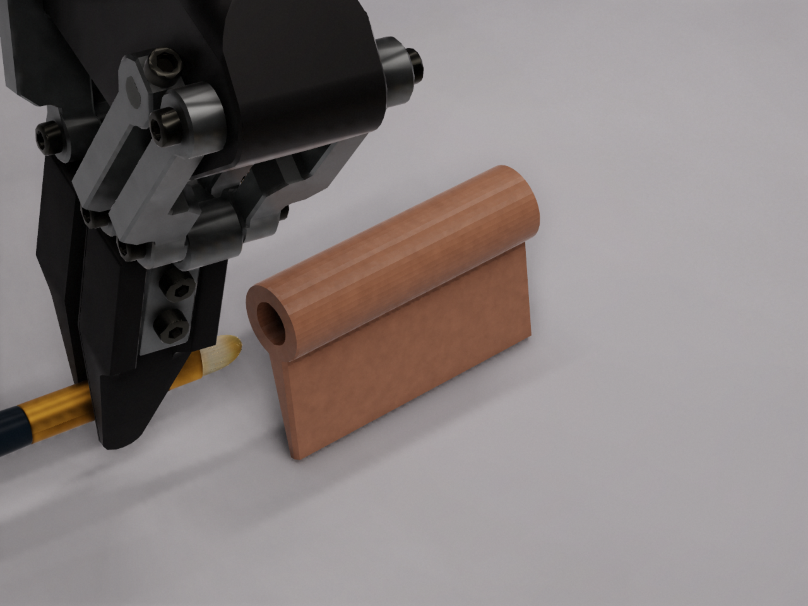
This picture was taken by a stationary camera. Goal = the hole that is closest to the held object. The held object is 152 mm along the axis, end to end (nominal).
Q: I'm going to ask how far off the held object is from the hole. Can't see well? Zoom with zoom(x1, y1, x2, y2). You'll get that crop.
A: zoom(200, 270, 320, 390)
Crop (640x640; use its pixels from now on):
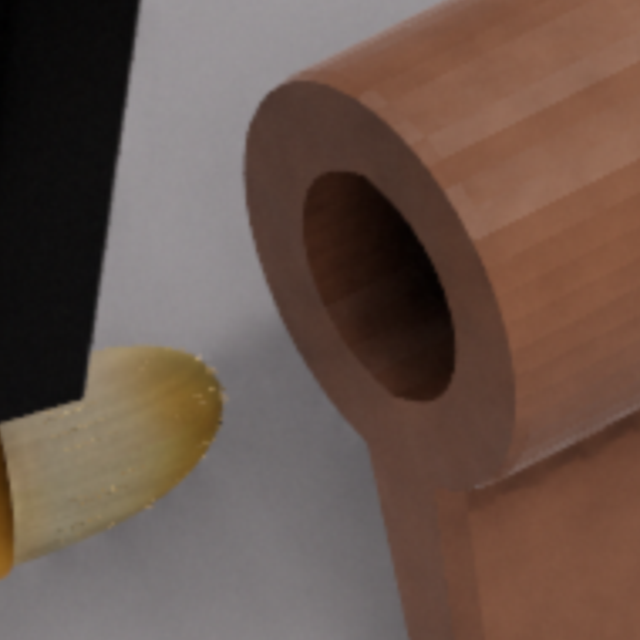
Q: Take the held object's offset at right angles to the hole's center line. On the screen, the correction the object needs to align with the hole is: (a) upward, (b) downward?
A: (a) upward
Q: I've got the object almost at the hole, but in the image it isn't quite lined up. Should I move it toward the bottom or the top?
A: top
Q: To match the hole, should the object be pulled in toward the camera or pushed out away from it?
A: Pulled in
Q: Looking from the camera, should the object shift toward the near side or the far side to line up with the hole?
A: Near side
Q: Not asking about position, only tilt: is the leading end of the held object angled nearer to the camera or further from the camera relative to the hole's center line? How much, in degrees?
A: 5° nearer
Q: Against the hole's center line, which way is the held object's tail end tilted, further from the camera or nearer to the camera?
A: Further
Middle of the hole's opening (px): (378, 286)
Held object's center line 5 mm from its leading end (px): (99, 438)
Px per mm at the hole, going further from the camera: 13.6
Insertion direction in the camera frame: [0.77, -0.39, 0.50]
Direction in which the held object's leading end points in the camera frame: [0.85, -0.32, 0.43]
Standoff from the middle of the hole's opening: 2.5 mm
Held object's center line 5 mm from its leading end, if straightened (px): (110, 450)
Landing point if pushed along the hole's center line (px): (285, 362)
